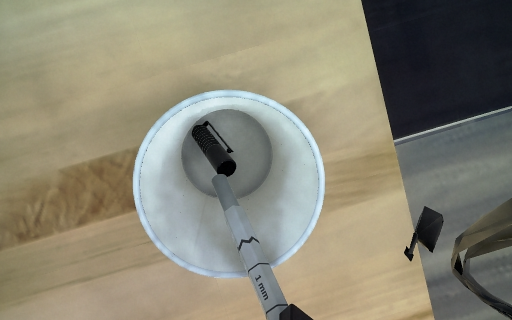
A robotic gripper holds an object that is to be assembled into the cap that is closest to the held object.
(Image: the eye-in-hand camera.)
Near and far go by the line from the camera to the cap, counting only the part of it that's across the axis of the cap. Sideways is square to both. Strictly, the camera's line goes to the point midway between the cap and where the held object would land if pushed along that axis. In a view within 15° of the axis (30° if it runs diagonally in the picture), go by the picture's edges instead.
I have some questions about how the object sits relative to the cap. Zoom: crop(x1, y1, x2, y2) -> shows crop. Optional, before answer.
crop(160, 130, 260, 230)
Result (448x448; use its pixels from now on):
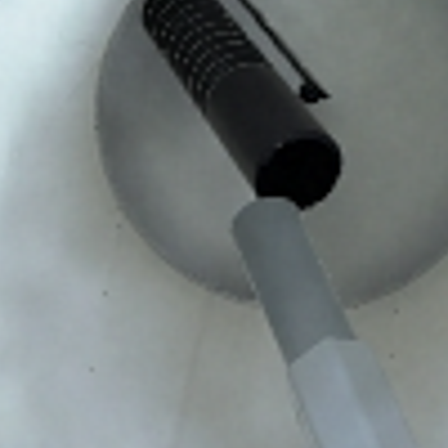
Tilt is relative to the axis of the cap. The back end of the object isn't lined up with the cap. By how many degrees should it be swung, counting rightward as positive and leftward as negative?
+8°
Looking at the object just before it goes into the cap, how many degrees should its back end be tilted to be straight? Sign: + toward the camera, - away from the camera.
+3°
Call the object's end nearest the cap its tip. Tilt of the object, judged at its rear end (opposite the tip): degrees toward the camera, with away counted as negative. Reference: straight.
-3°
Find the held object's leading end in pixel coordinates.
[264, 224]
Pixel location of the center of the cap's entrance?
[299, 173]
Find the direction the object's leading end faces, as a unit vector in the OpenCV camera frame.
[-0.34, -0.61, 0.72]
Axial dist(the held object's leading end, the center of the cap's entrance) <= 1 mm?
No
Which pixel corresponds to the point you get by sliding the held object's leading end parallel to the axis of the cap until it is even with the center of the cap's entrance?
[248, 200]
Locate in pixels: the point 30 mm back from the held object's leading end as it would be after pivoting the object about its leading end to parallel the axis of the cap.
[363, 366]
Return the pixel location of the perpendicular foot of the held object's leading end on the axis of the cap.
[316, 196]
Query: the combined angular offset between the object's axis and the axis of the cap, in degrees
8°
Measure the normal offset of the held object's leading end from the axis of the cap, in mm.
7 mm
